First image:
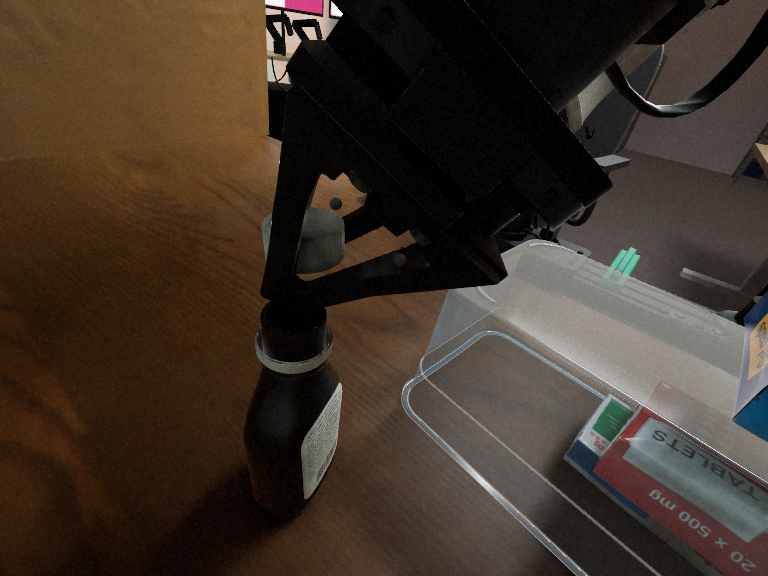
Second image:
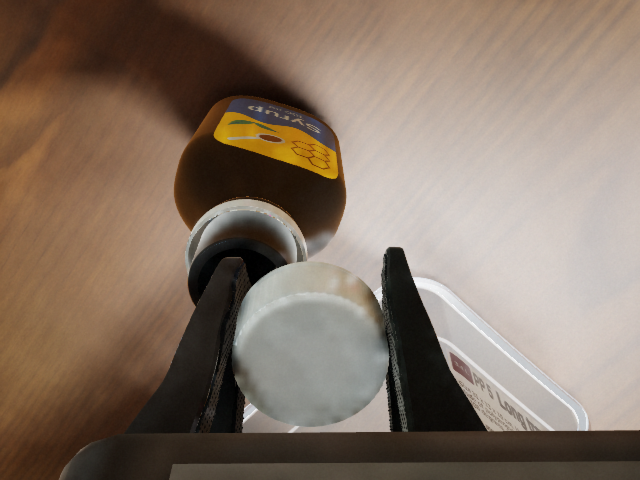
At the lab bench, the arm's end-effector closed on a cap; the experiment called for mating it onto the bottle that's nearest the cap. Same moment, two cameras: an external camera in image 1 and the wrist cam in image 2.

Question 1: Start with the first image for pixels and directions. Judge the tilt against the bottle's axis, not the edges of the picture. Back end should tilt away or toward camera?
toward
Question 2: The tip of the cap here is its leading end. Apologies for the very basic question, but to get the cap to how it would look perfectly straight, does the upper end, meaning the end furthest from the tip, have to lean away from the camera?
No
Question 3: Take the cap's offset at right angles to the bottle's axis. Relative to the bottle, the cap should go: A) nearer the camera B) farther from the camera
A
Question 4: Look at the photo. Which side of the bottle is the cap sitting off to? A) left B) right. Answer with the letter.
B
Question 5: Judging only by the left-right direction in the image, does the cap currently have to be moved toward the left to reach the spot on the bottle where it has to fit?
Yes
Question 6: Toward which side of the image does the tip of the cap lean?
Right
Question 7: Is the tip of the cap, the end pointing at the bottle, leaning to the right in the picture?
Yes
